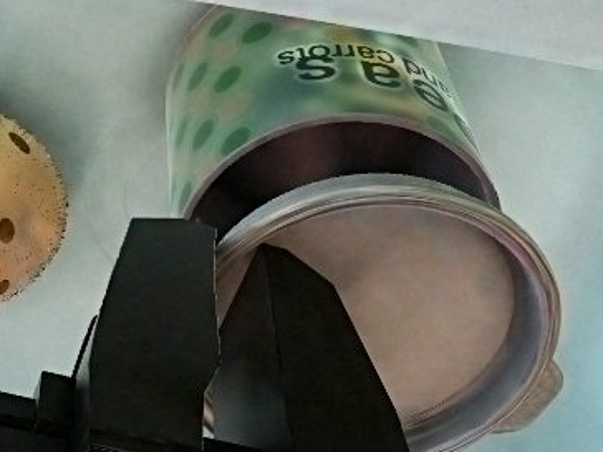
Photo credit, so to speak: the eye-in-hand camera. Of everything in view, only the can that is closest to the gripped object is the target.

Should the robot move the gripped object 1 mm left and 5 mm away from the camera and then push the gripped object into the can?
Yes. It's already straight, so go ahead.
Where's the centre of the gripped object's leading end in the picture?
(359, 312)
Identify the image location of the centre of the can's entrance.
(338, 255)
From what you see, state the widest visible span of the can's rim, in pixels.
315
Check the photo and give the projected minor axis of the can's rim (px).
239
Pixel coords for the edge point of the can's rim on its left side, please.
(186, 288)
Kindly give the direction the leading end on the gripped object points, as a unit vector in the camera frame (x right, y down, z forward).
[-0.06, -0.62, 0.78]
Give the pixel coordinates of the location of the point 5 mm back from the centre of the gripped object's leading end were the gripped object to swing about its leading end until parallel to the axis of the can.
(363, 332)
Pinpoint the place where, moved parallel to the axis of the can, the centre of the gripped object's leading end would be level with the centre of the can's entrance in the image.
(341, 232)
